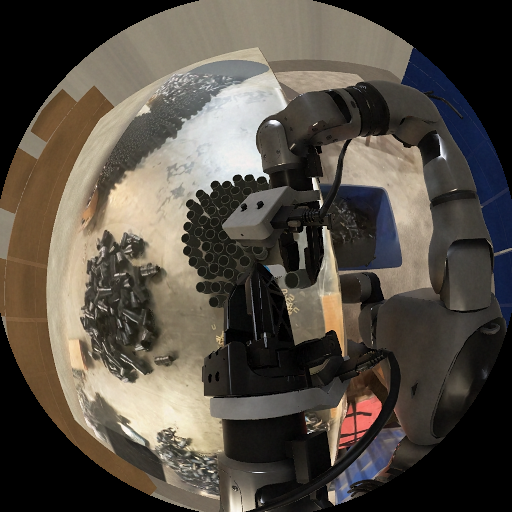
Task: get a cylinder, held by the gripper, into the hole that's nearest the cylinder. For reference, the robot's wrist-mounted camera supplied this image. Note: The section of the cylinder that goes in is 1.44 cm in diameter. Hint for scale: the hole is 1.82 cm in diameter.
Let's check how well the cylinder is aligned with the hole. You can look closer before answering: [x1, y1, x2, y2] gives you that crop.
[210, 220, 310, 320]
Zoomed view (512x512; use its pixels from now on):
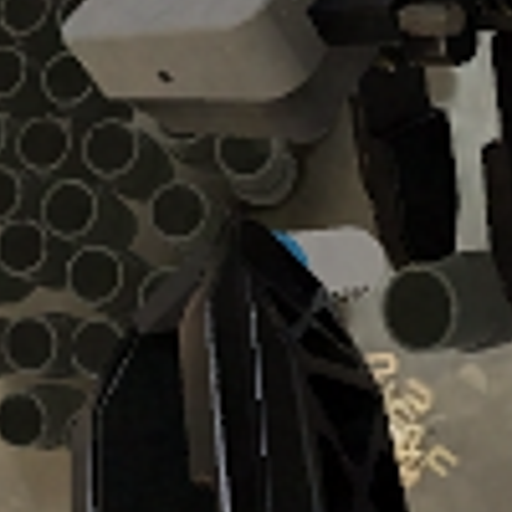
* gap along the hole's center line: 0.019 m
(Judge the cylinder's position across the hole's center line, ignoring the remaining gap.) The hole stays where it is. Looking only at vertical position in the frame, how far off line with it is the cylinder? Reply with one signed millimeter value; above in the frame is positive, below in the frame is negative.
+12 mm
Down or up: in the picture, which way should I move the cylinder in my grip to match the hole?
down
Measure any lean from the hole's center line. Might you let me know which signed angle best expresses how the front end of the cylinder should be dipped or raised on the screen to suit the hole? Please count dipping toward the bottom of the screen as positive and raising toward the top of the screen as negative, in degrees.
+2°
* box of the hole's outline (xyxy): [383, 270, 451, 348]
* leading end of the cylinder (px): x=365, y=259
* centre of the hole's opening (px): x=417, y=309
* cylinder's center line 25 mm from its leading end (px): x=294, y=271
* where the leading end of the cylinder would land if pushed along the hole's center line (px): x=412, y=255
